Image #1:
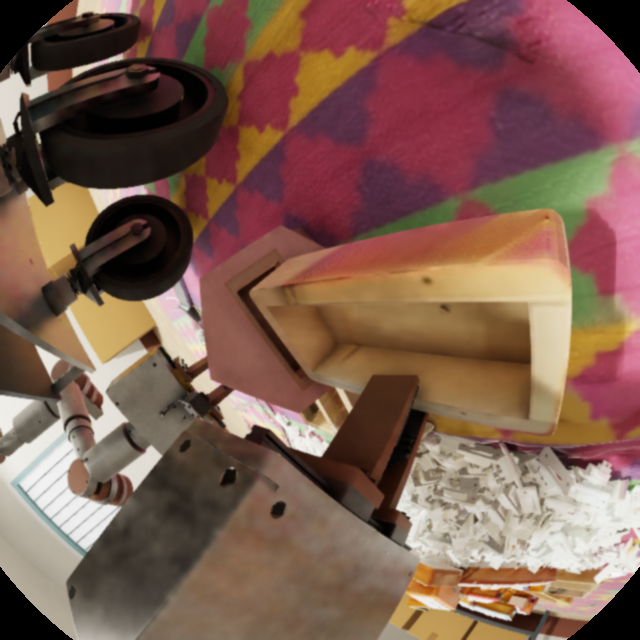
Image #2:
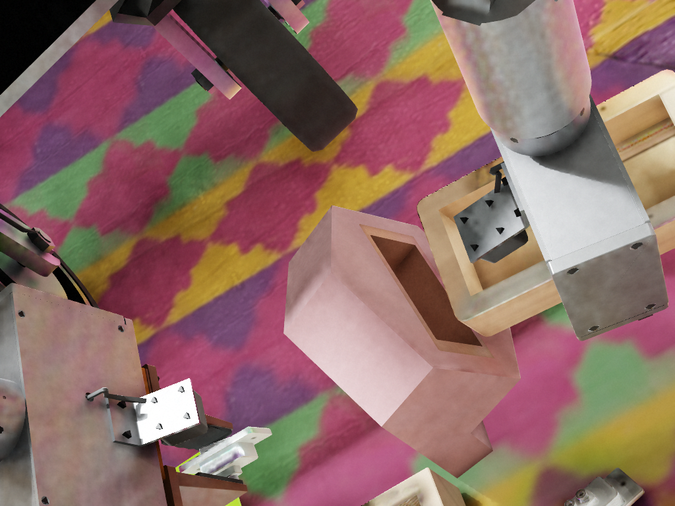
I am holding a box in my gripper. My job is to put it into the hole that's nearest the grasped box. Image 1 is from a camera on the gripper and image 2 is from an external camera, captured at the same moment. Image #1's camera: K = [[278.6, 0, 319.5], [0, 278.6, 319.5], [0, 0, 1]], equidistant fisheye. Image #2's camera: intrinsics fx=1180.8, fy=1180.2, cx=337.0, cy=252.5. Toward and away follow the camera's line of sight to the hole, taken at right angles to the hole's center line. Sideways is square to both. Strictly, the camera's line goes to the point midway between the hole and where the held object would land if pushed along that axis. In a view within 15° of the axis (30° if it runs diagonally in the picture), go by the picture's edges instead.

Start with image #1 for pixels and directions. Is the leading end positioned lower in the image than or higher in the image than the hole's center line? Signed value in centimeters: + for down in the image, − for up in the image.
0.1
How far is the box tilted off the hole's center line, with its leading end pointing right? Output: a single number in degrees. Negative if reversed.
-23.5
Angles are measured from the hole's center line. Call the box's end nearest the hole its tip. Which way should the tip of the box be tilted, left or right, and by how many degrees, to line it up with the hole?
Right, 23.5 degrees
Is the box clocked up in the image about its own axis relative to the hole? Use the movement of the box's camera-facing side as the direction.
no
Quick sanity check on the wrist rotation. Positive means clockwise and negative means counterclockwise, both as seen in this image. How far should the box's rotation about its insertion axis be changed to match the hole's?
3.2°
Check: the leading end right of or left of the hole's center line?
right
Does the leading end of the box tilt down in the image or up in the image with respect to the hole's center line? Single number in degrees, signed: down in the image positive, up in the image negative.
-0.3
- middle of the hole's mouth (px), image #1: (289,320)
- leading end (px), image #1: (297,322)
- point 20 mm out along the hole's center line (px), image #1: (293,321)
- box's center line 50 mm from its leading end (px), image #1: (348,325)
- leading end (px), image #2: (447,271)
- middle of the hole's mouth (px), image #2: (425,289)
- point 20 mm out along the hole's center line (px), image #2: (445,265)
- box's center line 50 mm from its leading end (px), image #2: (523,232)
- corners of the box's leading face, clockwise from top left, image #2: (414,205), (439,225), (481,336), (456,321)
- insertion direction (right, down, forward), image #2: [-0.55, 0.71, 0.43]
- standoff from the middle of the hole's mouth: 1.8 cm
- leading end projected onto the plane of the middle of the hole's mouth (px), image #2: (429,292)
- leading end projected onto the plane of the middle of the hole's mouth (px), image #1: (292,322)
